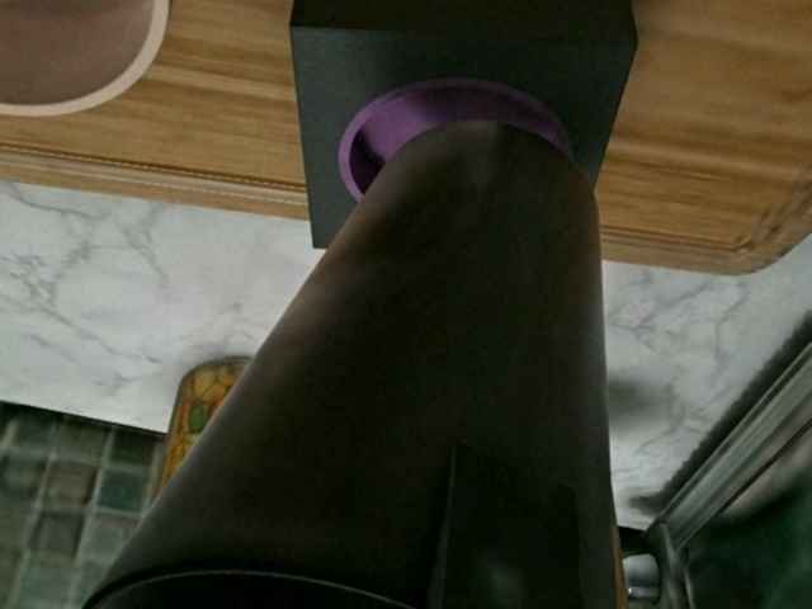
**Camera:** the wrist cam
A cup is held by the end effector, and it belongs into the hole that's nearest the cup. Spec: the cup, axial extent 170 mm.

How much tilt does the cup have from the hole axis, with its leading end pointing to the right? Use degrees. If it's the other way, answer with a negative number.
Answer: 9
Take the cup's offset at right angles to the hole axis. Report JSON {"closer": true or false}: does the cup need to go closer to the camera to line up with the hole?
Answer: {"closer": false}
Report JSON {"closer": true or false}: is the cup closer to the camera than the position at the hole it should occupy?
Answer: {"closer": true}
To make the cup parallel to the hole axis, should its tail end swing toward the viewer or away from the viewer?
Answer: Away
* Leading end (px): [483, 218]
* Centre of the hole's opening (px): [454, 166]
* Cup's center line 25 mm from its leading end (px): [471, 260]
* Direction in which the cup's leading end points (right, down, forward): [0.22, -0.58, 0.79]
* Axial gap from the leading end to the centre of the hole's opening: 35.1 mm
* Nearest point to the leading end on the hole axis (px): [454, 242]
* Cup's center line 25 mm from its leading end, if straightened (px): [485, 281]
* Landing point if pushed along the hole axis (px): [482, 141]
